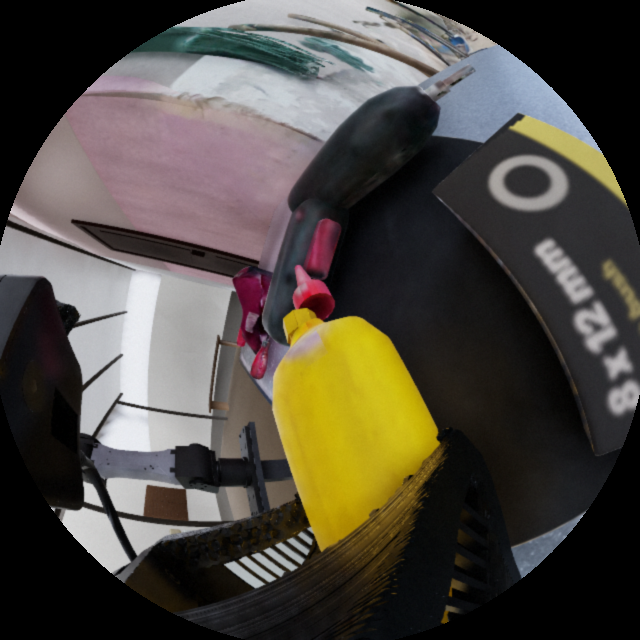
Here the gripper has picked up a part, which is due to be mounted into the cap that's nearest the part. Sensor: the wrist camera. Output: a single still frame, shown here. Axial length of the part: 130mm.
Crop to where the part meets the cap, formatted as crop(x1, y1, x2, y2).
crop(180, 250, 360, 430)
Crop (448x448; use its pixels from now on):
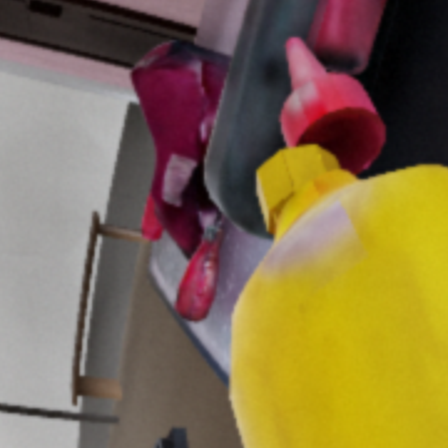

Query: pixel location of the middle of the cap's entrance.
x=339, y=146

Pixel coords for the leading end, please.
x=295, y=173

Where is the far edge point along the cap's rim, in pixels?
x=349, y=173

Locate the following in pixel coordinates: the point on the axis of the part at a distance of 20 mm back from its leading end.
x=329, y=268

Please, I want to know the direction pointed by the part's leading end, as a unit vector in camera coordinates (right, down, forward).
[-0.32, -0.75, 0.58]

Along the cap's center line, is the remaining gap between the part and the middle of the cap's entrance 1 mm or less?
No

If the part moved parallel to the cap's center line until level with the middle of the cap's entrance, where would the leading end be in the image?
x=286, y=145

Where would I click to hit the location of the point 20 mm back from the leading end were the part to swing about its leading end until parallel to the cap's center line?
x=328, y=264

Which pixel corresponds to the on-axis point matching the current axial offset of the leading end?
x=351, y=173

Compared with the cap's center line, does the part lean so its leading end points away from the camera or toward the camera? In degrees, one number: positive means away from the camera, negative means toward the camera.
-4.2

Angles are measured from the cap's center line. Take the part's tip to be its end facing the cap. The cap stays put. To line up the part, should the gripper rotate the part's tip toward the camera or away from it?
Rotate the tip 4.2° away from the camera.

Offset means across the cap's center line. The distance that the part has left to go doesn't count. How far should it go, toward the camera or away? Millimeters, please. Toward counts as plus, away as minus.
-6 mm

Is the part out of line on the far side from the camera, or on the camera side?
On the camera side, 6 mm.
